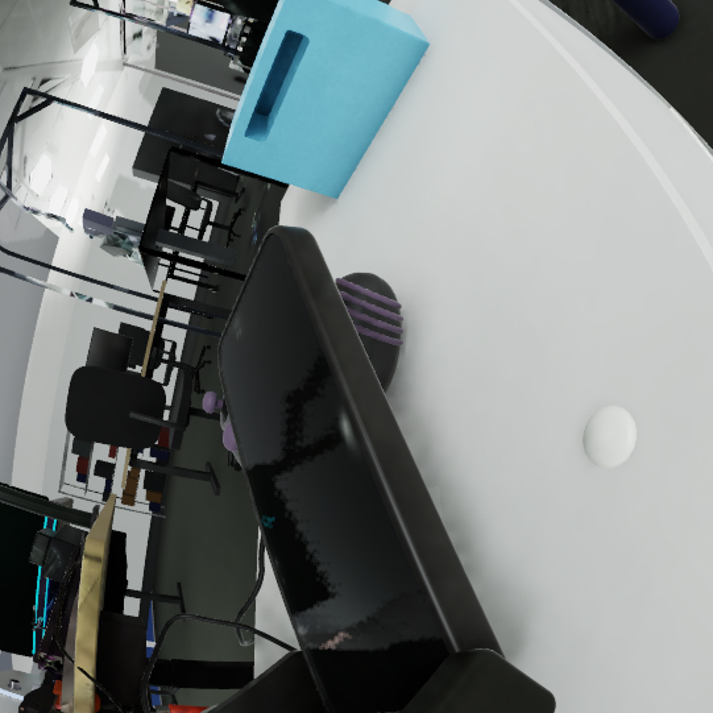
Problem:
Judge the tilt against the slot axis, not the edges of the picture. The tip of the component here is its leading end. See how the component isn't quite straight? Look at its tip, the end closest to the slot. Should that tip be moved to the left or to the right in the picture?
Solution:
Right
